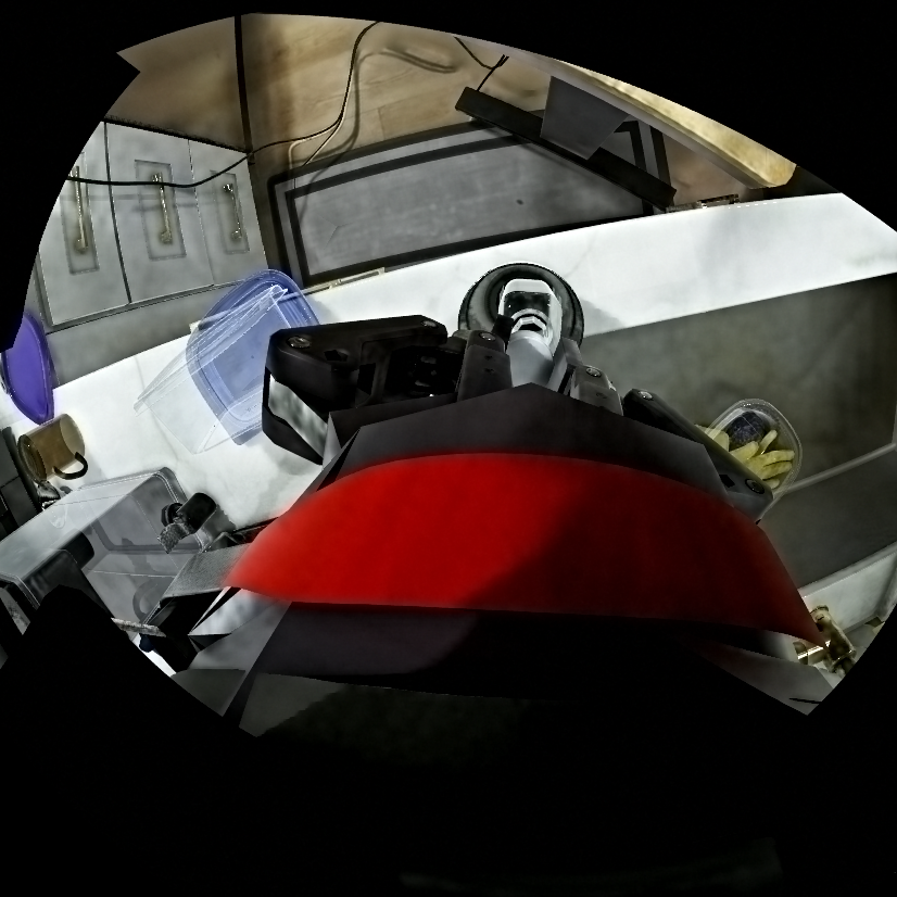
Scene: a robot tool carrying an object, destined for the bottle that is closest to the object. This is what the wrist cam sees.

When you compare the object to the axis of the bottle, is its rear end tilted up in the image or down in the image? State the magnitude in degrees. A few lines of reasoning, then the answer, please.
Leading end at (524,356)
10 mm back along its center line: (524,361)
If it were straight, that would be at (524,362)
The difference has a component of 1.0 px up in the image
At about 2.33 px/mm, that's 1.0 / 2.33 = 0.4 mm
Its rear end leans asin(0.4 / 10) = 2° that way, so its leading end points down in the image
=> up, 2°
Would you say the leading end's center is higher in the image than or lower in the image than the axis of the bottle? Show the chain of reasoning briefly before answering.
Leading end at (524,356), bottle at (530,337)
Gap along the axis ≈ 25.0 mm
Pushed straight on, it lands at (524,342)
Its miss has a component of 4.9 px down in the image
Scale that way ≈ 1.99 px/mm
Offset = 4.9 / 1.99 = 2.5 mm
=> lower
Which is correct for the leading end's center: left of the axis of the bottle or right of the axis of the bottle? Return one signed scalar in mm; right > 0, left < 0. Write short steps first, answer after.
Leading end at (524,356), bottle at (530,337)
Gap along the axis ≈ 25.0 mm
Pushed straight on, it lands at (524,342)
Its miss has a component of 6.1 px left
Scale that way ≈ 2.04 px/mm
Offset = 6.1 / 2.04 = 3.0 mm
=> -3.0
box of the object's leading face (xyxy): [498, 329, 551, 381]
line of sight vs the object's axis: 13°
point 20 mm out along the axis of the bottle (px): (531,347)
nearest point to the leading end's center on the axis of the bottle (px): (531,350)
